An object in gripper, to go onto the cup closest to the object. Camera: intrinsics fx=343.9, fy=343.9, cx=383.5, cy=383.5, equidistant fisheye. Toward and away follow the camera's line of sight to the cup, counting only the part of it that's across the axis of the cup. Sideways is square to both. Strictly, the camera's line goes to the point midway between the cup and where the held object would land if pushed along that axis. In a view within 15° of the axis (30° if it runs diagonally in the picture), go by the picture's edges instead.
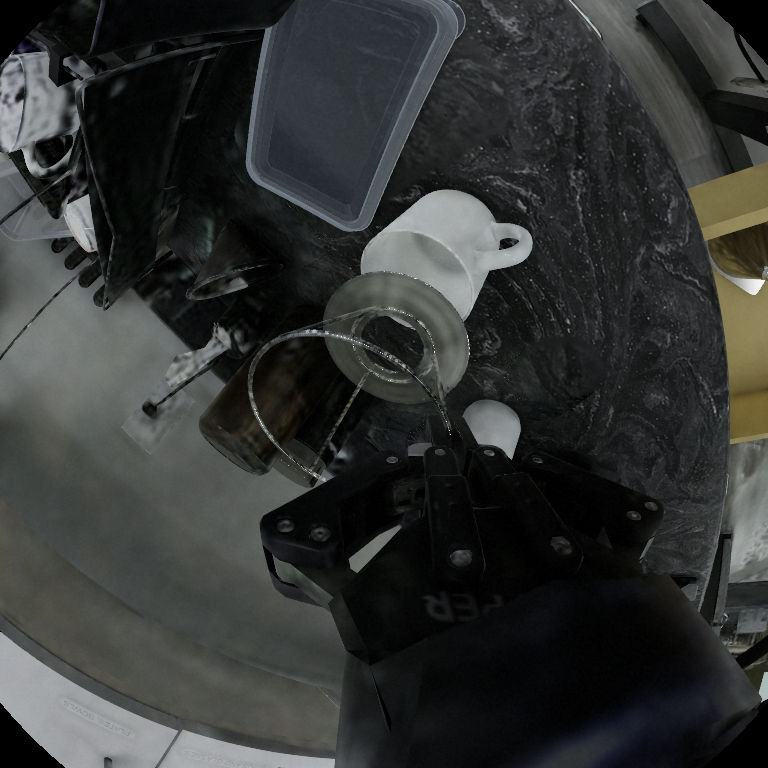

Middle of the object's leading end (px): (392, 344)
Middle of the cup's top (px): (414, 285)
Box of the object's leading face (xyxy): [323, 271, 469, 403]
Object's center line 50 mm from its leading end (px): (363, 392)
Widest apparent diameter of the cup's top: 125 px
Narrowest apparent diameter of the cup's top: 91 px
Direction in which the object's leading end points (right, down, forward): [0.33, -0.61, 0.72]
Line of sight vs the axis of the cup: 43°
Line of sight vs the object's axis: 37°
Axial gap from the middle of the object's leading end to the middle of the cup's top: 27.3 mm
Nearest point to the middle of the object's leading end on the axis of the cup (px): (395, 310)
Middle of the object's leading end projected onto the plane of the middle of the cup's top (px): (409, 318)

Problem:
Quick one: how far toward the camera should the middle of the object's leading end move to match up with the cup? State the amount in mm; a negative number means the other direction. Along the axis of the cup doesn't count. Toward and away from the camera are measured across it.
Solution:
+28.1

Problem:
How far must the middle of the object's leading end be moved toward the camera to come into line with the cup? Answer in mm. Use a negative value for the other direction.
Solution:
+28.1

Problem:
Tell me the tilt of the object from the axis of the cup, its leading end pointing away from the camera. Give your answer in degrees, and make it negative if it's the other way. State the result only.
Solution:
+16

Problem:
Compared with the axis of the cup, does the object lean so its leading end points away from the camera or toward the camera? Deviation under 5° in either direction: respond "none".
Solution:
Away

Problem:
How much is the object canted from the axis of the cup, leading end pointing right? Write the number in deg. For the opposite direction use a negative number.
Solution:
-1
